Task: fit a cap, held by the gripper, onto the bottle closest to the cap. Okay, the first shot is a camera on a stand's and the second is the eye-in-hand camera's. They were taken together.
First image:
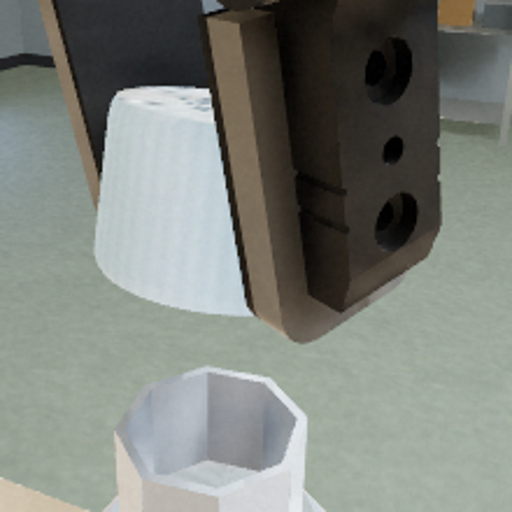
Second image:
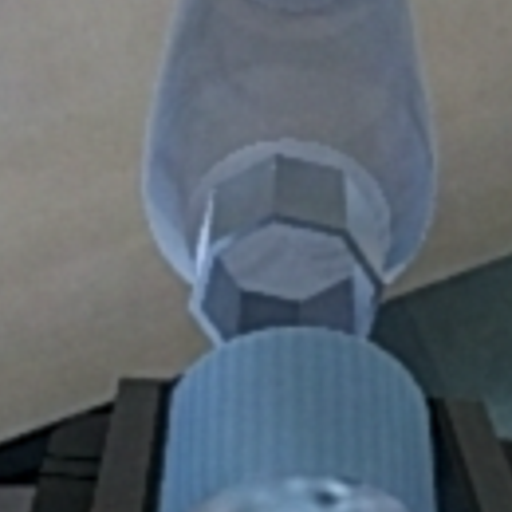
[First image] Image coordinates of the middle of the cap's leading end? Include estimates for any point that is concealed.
(218, 263)
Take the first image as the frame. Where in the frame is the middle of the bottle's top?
(212, 423)
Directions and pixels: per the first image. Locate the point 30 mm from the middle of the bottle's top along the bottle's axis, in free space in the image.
(213, 240)
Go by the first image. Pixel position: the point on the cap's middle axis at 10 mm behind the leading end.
(225, 195)
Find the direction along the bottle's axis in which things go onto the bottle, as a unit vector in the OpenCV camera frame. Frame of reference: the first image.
[-0.02, 0.93, 0.36]
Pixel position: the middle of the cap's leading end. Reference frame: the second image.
(296, 421)
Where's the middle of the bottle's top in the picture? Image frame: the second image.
(286, 298)
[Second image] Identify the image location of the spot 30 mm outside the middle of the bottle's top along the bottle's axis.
(283, 431)
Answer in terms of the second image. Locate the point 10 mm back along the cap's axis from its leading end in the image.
(297, 481)
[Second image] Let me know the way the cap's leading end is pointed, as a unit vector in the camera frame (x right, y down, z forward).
[-0.02, -0.54, 0.84]
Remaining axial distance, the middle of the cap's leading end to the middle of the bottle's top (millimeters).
25.1 mm
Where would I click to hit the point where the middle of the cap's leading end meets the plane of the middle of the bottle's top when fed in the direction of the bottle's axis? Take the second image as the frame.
(297, 311)
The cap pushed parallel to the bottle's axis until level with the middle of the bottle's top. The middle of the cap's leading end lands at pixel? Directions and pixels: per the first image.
(217, 411)
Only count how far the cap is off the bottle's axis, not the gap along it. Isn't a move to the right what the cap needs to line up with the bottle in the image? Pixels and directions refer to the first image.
No
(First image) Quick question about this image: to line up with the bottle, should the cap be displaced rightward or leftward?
It should be displaced leftward.
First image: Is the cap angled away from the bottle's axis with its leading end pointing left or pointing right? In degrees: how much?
left, 6 deg
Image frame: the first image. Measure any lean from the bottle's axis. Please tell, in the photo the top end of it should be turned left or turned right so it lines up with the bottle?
left
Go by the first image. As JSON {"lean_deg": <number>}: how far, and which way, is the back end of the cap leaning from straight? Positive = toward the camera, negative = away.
{"lean_deg": -6}
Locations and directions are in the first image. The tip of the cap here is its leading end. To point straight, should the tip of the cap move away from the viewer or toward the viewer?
away
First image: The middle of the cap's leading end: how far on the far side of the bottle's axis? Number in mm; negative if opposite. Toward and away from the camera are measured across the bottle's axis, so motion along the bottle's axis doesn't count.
+2.7
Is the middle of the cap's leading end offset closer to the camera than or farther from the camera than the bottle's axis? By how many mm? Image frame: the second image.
farther, 2.2 mm
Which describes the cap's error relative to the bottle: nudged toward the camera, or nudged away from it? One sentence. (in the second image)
It's nudged away from the camera.
